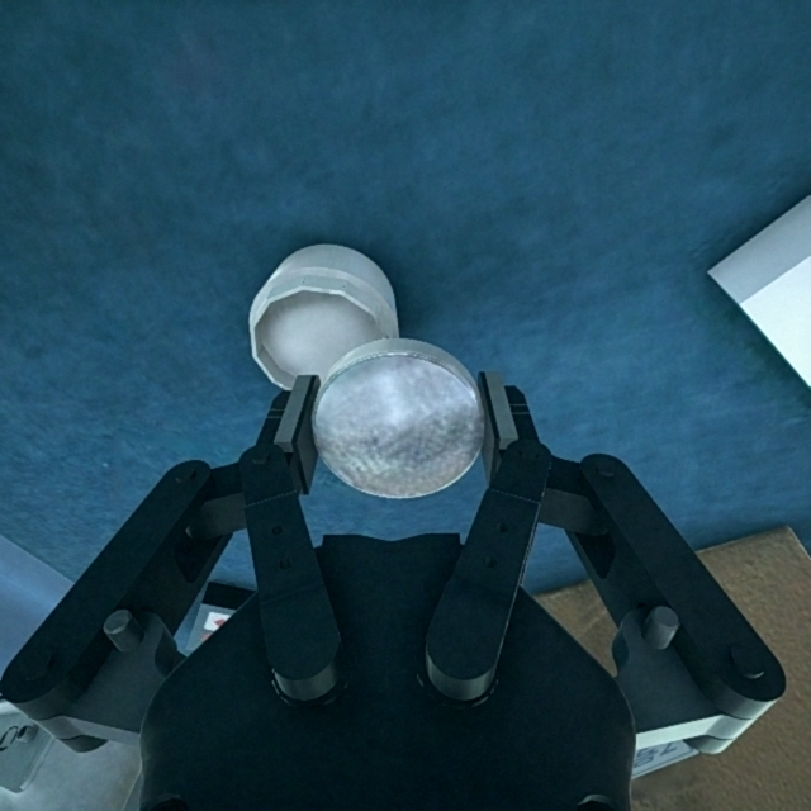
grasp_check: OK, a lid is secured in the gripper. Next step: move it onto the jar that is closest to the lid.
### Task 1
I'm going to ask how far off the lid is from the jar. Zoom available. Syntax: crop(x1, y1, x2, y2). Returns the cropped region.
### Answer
crop(150, 180, 610, 640)
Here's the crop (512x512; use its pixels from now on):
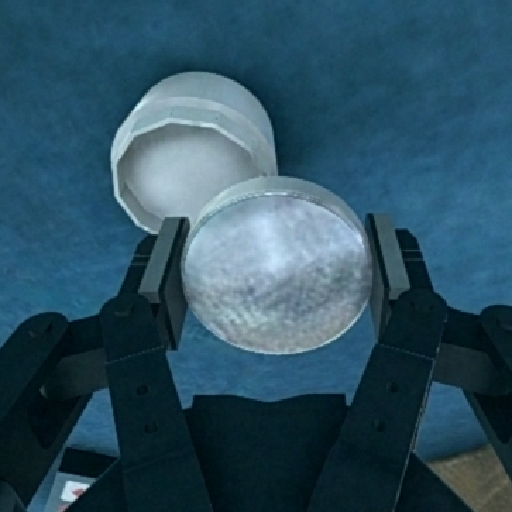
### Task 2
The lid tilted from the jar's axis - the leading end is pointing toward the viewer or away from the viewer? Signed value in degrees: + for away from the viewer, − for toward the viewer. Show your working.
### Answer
If it were straight, the lid would be seen about 43° from end-on
It's seen about 31° from end-on
Its tail end leans 43 - 31 = 12° toward the viewer, so its leading end points away from the viewer
So: 12
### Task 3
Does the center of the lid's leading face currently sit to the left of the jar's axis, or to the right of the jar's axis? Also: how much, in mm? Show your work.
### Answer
Leading end at (277, 260), jar at (191, 189)
Gap along the axis ≈ 18.0 mm
Pushed straight on, it lands at (279, 223)
Its miss has a component of 92.2 px to the right
Scale that way ≈ 3.09 px/mm
Offset = 92.2 / 3.09 = 29.8 mm
So: right, 29.8 mm
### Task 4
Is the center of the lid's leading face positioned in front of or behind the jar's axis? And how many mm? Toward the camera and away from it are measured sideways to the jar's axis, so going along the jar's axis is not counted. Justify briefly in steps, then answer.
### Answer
Leading end at (277, 260), jar at (191, 189)
Gap along the axis ≈ 18.0 mm
Pushed straight on, it lands at (279, 223)
Its miss has a component of 20.3 px away from the viewer
Scale that way ≈ 2.43 px/mm
Offset = 20.3 / 2.43 = 8.4 mm
So: behind, 8.4 mm
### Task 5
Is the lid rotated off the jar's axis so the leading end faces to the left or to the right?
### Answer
right
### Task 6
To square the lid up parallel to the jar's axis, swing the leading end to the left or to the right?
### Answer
left
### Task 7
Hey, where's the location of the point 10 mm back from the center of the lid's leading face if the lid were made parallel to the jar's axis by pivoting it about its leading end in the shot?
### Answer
(276, 284)
